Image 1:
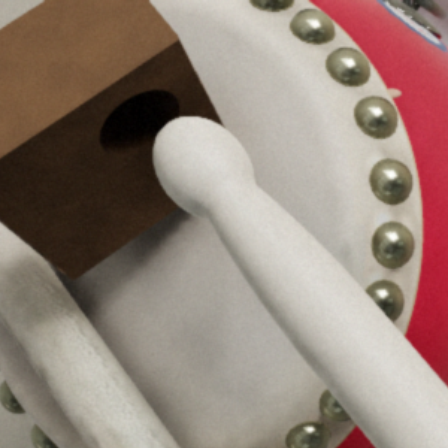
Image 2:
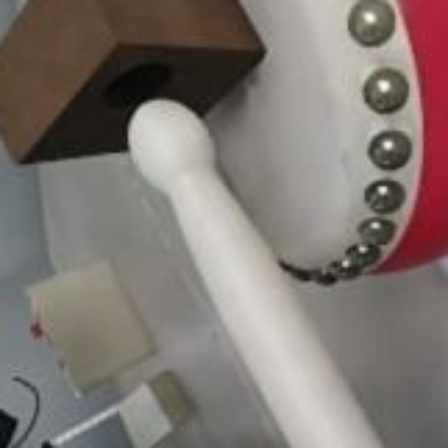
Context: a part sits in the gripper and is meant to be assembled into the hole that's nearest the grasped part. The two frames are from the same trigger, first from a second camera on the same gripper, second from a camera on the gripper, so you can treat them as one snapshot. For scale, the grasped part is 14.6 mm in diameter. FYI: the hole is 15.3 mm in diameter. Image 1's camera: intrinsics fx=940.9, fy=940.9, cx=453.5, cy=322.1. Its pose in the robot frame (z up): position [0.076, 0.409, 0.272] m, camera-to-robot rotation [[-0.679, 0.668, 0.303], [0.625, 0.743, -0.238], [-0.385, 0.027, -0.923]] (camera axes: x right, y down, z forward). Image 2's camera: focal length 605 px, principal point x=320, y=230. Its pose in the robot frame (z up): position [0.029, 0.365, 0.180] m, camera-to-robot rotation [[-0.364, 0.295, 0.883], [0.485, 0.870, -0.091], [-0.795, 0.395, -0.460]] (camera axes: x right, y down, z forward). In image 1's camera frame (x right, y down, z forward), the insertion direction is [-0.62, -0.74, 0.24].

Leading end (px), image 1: x=170, y=128
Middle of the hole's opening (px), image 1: x=140, y=123
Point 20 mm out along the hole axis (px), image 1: x=205, y=206
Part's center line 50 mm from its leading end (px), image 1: x=352, y=346
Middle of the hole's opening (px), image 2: x=138, y=85
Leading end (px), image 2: x=148, y=104
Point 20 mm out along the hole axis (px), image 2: x=185, y=172
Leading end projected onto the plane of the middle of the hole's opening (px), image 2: x=132, y=75
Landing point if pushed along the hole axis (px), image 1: x=149, y=102
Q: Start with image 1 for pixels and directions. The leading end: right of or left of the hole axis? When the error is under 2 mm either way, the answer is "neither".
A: Right
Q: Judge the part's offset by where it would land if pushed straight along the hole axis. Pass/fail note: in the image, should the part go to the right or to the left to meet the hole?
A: To the left
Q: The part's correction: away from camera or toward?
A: Away from the camera.
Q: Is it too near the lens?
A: Yes
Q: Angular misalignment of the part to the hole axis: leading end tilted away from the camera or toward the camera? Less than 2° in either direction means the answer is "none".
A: none
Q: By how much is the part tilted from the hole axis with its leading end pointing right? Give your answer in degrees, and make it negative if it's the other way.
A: -1
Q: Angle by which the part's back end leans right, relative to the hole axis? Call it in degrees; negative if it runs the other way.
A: 1
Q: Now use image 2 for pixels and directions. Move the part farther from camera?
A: Yes
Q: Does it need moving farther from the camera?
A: Yes.
